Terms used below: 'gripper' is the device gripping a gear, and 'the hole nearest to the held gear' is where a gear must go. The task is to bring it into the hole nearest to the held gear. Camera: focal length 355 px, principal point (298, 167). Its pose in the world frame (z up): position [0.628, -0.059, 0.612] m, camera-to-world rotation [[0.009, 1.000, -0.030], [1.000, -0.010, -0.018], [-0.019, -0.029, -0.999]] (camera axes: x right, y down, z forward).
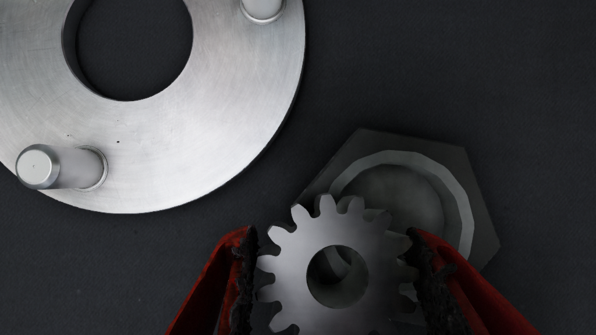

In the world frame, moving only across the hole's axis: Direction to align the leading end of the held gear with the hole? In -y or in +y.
+y

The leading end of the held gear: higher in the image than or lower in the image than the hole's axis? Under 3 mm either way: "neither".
Lower

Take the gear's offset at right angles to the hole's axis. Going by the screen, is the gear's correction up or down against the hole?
The correction is up on the screen.

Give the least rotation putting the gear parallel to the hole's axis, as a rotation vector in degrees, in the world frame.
[2, 4, 0]

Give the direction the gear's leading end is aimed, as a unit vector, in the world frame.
[0.07, -0.03, -1.00]

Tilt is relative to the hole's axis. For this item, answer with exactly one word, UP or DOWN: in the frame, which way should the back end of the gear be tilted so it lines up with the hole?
DOWN

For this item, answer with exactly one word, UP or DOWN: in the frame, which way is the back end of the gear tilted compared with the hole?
UP

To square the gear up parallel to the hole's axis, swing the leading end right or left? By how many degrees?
Right, 2°

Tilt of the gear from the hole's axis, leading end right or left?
Left

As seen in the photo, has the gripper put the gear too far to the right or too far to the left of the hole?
It has put it too far to the left.

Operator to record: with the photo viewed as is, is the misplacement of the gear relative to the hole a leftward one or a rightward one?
Leftward

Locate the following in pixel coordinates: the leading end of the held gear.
(327, 260)

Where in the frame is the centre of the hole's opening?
(396, 226)

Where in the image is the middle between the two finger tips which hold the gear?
(331, 246)

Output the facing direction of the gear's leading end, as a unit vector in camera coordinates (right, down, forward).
[-0.01, 0.10, 0.99]

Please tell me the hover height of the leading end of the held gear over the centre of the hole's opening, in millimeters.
4 mm

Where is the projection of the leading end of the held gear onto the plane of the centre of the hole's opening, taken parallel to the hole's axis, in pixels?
(327, 257)

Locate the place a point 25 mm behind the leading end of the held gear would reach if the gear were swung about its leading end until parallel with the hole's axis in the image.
(334, 283)
